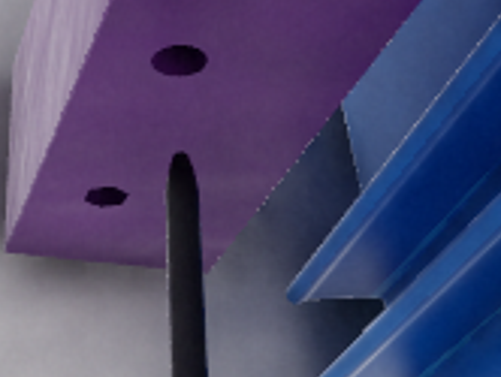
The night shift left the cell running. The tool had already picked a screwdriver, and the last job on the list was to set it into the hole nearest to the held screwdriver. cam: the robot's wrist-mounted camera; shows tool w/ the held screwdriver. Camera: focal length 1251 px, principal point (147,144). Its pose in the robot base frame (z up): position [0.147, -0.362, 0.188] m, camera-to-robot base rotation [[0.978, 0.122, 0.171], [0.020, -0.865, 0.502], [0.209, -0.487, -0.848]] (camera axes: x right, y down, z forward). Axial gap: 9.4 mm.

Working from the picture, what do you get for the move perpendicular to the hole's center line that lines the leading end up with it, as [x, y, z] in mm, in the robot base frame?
[-1.4, 0.0, 6.5]

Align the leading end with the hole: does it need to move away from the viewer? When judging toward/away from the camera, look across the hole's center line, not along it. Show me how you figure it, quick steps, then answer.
Leading end at (180,154), hole at (179,61)
Gap along the axis ≈ 9.4 mm
Pushed straight in, it lands at (178,89)
Its miss has a component of 28.7 px away from the viewer
Scale that way ≈ 4.31 px/mm
Offset = 28.7 / 4.31 = 6.7 mm
=> No

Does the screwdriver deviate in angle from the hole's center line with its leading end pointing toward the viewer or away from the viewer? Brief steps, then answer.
If it were straight, the screwdriver would be seen about 61° from end-on
It's seen about 52° from end-on
Its tail end leans 61 - 52 = 9° toward the viewer, so its leading end points away from the viewer
=> Away

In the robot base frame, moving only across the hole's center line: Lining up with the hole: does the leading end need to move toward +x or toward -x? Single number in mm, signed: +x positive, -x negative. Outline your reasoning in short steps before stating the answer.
Move to the right ≈ 0.2 mm, along [0.97, 0.03, 0.25]
Move away from the viewer ≈ -6.7 mm, along [0.25, 0.01, -0.97]
x: 0.2 × 0.97 + -6.7 × 0.25 = -1.5 mm
=> -1.5

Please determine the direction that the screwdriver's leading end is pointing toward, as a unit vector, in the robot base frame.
[-0.01, 0.99, -0.14]

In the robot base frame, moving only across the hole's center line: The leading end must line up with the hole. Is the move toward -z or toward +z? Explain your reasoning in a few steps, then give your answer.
Move to the right ≈ 0.2 mm, along [0.97, 0.03, 0.25]
Move away from the viewer ≈ -6.7 mm, along [0.25, 0.01, -0.97]
z: 0.2 × 0.25 + -6.7 × -0.97 = 6.5 mm
=> +z

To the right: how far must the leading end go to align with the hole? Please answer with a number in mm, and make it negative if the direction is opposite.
0.2

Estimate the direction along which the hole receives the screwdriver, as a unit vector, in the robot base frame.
[-0.03, 1.00, 0.00]
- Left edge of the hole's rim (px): (151,62)
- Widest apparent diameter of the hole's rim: 57 px
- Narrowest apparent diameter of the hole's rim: 31 px
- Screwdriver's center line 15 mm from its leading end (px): (184,255)
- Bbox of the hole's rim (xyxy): [151, 45, 207, 76]
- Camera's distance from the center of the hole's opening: 15.5 cm
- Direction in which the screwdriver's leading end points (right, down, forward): [-0.02, -0.79, 0.62]
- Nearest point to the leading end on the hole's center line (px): (181,126)
